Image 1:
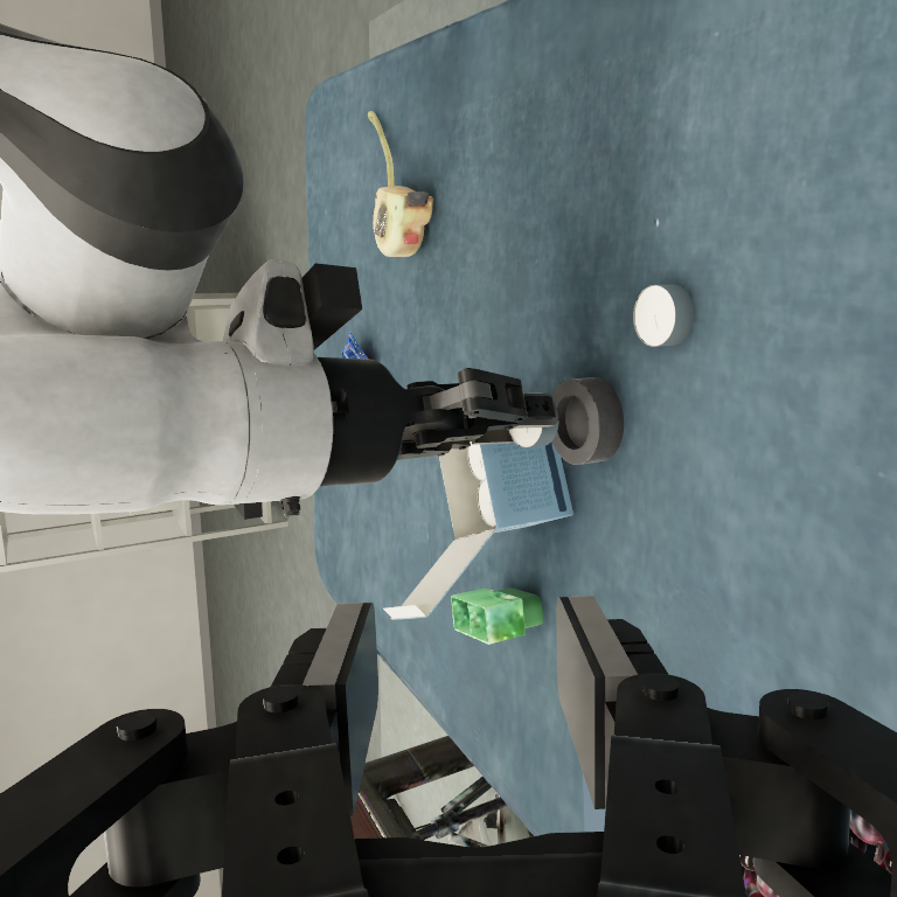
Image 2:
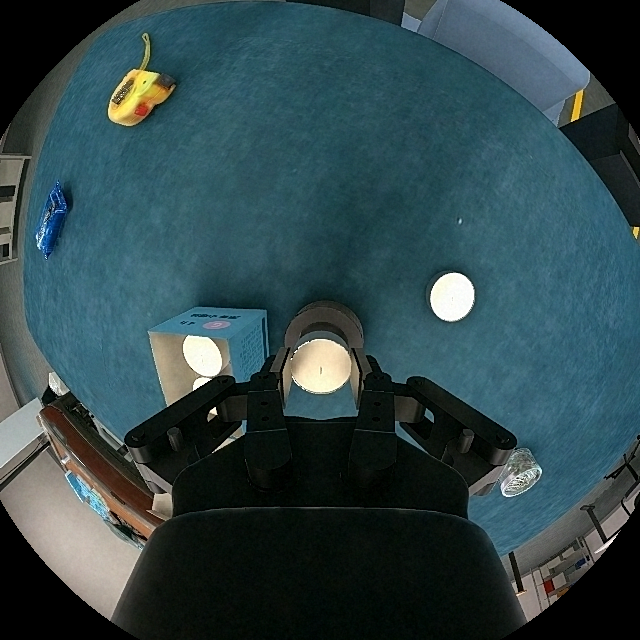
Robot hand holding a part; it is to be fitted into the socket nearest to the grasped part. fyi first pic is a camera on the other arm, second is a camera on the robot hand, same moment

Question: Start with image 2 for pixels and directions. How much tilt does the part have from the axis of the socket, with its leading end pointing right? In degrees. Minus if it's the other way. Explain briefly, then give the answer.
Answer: Leading end at [321, 357]
10 mm back along its center line: [321, 364]
If it were straight, that would be at [318, 364]
The difference has a component of 2.2 px right
At about 1.61 px/mm, that's 2.2 / 1.61 = 1.4 mm
Its back end leans asin(1.4 / 10) = 8° that way, so its leading end points left
Answer: -8

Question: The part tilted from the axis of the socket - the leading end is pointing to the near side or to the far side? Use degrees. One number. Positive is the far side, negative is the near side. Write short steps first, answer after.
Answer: Leading end at [321, 357]
10 mm back along its center line: [321, 364]
If it were straight, that would be at [318, 364]
The difference has a component of 0.6 px to the near side
At about 1.4 px/mm, that's 0.6 / 1.4 = 0.4 mm
Its back end leans asin(0.4 / 10) = 2° that way, so its leading end points to the far side
Answer: 2

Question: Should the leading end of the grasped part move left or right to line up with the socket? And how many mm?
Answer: Left, 1.3 mm

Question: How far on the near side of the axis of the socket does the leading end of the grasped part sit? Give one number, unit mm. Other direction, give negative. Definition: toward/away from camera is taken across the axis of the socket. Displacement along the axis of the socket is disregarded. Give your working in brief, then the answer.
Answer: Image 2: leading end at [321, 357], socket at [322, 346]
Image 1: leading end at [540, 419], socket at [571, 422]
Let g be the gap along the axis, d the offset away from image 2's camera, and s the offset to the right in image 2
s ≈ 1.3 mm
In image 2 it looks 7.2 mm out along the axis: 0.42 g + 0.91 d - 0.01 s = 7.2
In image 1 it looks 21.3 mm out along the axis: 0.81 g + 0.06 d - 0.59 s = 21.3
Solving: g = 27.6 mm, d = -4.8 mm
Answer: 4.8

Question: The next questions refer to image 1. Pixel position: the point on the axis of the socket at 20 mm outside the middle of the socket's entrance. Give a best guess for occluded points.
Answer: [548, 425]

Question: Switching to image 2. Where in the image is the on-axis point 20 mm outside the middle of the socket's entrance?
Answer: [318, 357]

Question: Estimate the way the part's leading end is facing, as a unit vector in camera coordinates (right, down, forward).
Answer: [0.00, -0.30, 0.95]

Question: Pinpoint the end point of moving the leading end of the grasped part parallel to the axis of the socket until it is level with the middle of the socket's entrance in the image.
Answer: [326, 341]

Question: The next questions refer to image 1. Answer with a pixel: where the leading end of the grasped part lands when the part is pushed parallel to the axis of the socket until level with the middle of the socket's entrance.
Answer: [572, 415]
